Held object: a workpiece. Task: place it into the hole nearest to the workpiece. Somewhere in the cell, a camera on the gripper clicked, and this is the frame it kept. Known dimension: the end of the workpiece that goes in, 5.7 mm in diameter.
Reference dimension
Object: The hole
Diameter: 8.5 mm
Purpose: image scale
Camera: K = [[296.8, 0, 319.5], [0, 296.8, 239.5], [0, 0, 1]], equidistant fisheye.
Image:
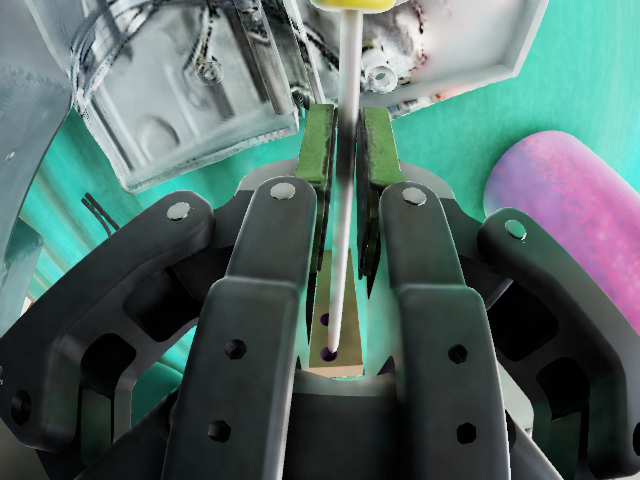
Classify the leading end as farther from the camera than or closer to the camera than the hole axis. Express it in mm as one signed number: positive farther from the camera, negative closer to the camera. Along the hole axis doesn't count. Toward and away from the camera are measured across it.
0

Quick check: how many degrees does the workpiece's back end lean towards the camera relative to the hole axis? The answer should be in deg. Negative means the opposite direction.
-4.7

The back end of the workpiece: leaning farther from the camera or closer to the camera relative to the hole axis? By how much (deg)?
4.7 degrees farther

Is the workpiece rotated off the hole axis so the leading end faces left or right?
left
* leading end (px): (332, 351)
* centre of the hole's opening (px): (328, 354)
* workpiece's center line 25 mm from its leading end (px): (334, 325)
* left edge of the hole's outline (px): (320, 355)
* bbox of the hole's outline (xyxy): [321, 347, 336, 361]
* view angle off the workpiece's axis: 30.9 degrees
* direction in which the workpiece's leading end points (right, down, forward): [-0.01, 0.79, 0.61]
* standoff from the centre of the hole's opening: 3 mm
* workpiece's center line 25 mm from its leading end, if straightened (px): (329, 329)
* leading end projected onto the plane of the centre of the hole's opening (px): (332, 354)
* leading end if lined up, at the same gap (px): (328, 352)
